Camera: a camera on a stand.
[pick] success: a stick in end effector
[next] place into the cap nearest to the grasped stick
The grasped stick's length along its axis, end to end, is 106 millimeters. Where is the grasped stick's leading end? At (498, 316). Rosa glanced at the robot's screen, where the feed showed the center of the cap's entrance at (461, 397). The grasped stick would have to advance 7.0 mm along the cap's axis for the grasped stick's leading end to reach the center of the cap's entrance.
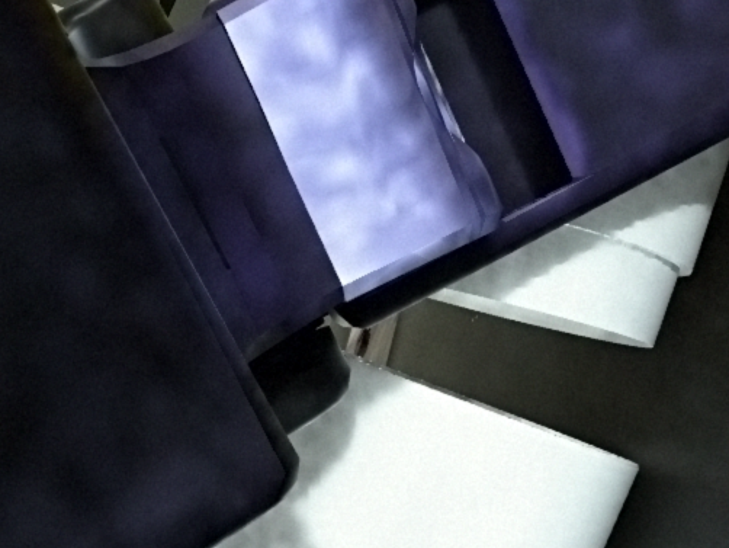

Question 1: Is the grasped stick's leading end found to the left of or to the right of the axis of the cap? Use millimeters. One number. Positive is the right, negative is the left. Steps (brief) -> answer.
Leading end at (498, 316), cap at (461, 397)
Gap along the axis ≈ 7.0 mm
Pushed straight in, it lands at (465, 399)
Its miss has a component of 4.5 px to the right
Scale that way ≈ 12.33 px/mm
Offset = 4.5 / 12.33 = 0.4 mm
Answer: 0.4

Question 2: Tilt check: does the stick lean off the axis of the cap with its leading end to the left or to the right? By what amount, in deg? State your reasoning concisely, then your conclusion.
Leading end at (498, 316)
10 mm back along its center line: (534, 189)
If it were straight, that would be at (547, 193)
The difference has a component of 13.8 px to the left
At about 12.8 px/mm, that's 13.8 / 12.8 = 1.1 mm
Its back end leans asin(1.1 / 10) = 6° that way, so its leading end points to the right
Answer: 6° right

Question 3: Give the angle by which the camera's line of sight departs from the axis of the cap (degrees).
89
